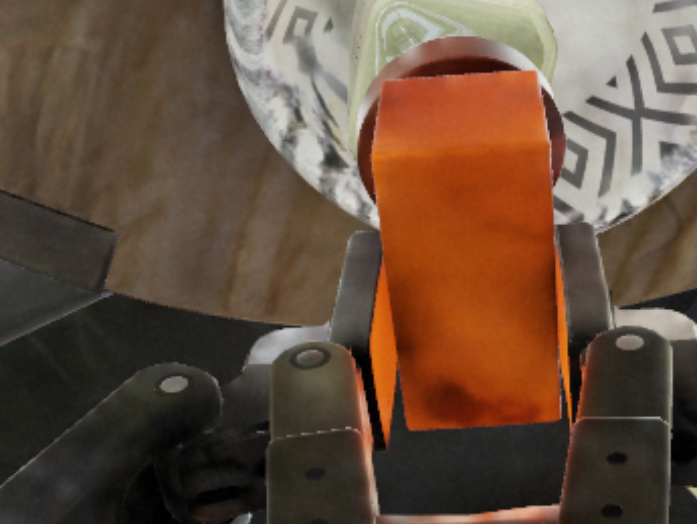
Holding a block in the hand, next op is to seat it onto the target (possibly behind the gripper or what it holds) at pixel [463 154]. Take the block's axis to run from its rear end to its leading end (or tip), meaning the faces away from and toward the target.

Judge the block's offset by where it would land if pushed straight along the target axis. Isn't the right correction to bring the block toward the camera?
Yes
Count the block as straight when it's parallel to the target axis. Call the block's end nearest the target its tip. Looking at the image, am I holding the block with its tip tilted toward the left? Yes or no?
No
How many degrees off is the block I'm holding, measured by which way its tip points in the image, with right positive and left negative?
5°
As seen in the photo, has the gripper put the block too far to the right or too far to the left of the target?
It has put it too far to the left.
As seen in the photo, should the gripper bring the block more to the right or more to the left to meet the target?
It should bring it more to the right.
